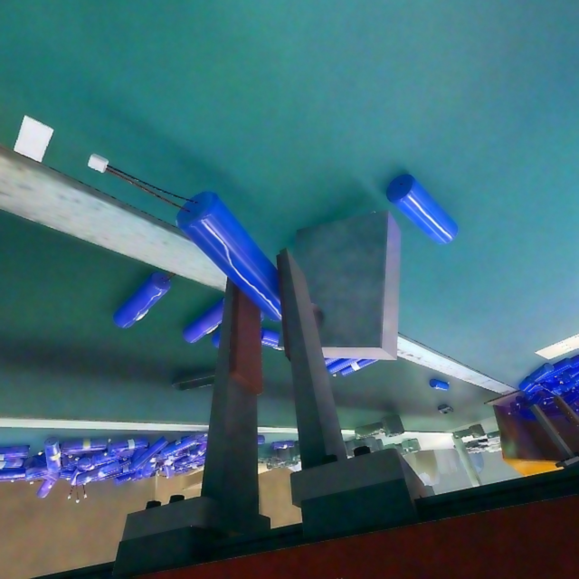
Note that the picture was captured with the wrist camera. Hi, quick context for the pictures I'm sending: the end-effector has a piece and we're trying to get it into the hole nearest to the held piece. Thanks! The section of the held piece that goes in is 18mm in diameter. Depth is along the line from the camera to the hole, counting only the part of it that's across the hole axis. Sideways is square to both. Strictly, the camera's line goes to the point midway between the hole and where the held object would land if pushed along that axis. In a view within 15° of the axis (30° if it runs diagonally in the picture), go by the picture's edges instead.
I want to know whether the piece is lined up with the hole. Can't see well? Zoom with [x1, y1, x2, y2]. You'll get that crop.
[190, 170, 390, 370]
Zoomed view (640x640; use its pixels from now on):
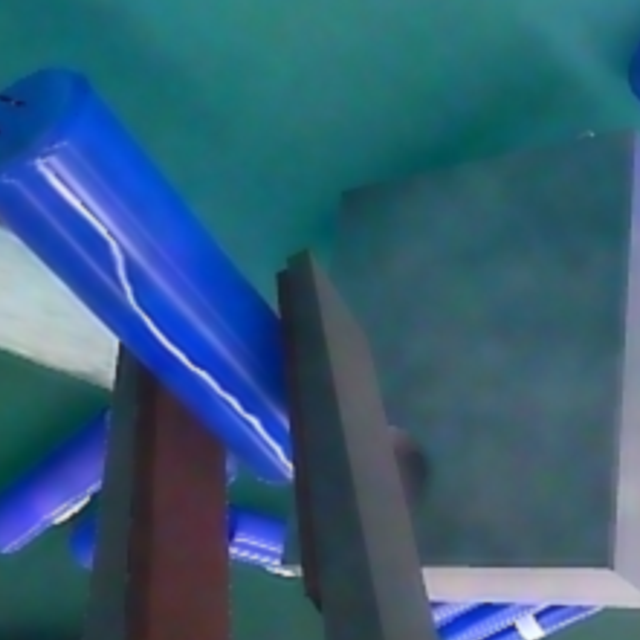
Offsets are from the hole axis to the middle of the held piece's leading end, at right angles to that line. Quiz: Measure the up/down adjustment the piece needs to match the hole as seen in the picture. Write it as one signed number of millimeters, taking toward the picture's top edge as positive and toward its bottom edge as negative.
+1 mm
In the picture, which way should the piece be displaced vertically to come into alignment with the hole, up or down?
Up
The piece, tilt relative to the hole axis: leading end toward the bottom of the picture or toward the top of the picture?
down
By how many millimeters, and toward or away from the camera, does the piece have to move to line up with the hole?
2 mm away from the camera.
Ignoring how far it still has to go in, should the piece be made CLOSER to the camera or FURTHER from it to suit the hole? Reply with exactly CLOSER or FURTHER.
FURTHER
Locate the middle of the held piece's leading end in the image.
(298, 436)
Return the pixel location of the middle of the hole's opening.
(377, 479)
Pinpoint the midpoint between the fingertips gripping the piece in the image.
(245, 340)
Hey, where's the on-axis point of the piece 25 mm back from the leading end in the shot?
(212, 341)
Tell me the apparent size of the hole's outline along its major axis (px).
113
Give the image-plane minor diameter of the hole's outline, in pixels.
92
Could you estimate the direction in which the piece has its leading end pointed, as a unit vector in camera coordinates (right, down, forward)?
[0.46, 0.56, 0.69]
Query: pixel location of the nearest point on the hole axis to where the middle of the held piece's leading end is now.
(291, 425)
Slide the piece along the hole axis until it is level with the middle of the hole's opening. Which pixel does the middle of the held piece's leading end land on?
(384, 489)
